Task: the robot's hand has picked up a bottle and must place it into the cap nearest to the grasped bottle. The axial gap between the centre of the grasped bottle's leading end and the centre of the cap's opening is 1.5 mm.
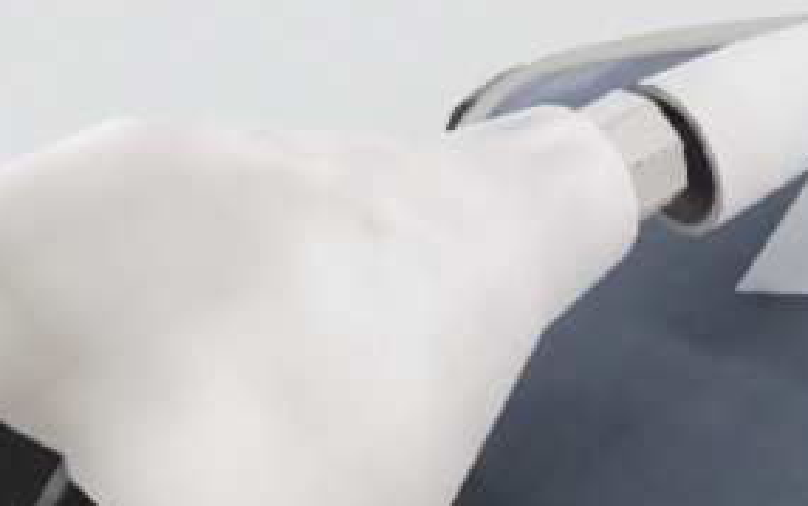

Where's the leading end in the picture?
[642, 148]
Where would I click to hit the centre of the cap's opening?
[667, 160]
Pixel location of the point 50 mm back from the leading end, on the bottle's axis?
[213, 387]
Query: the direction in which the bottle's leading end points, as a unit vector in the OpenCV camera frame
[0.62, -0.49, 0.61]
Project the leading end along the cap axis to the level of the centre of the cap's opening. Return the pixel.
[653, 142]
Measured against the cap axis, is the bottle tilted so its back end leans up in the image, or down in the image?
Down
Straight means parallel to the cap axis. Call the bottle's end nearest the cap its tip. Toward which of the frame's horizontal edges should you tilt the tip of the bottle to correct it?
Toward the bottom edge
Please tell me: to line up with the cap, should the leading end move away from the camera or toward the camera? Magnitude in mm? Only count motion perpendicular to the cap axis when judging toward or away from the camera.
Toward, 1 mm
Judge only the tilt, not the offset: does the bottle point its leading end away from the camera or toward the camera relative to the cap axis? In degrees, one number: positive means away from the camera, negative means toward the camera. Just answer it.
6.0
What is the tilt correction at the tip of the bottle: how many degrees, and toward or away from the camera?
6.0° toward the camera
